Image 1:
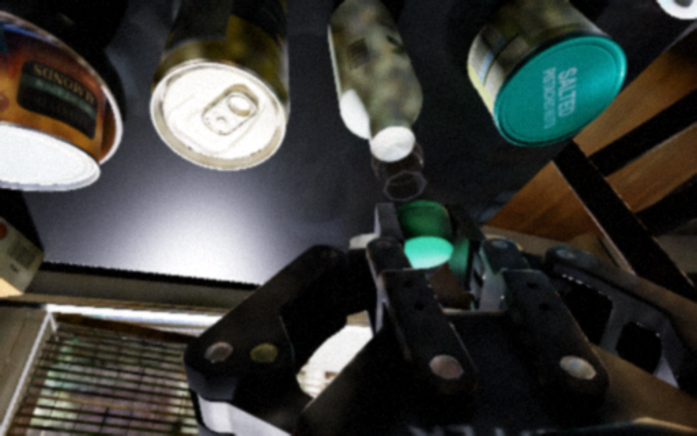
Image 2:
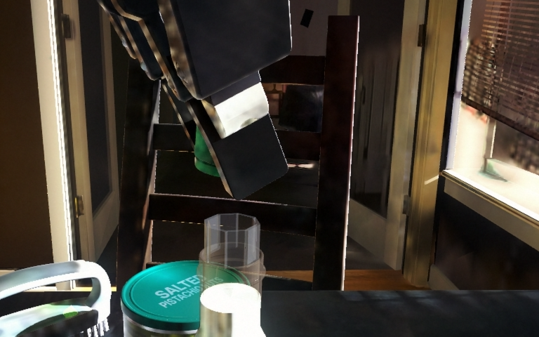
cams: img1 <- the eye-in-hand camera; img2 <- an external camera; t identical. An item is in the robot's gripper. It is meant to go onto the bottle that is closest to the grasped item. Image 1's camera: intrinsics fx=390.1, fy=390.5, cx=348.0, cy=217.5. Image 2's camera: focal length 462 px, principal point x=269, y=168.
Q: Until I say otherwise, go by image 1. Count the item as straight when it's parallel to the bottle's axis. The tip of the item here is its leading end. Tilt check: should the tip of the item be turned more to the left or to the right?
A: left
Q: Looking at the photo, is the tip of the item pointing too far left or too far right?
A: It's pointing too far right.
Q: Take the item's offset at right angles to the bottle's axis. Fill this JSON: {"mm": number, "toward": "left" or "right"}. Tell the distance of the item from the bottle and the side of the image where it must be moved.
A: {"mm": 2, "toward": "left"}
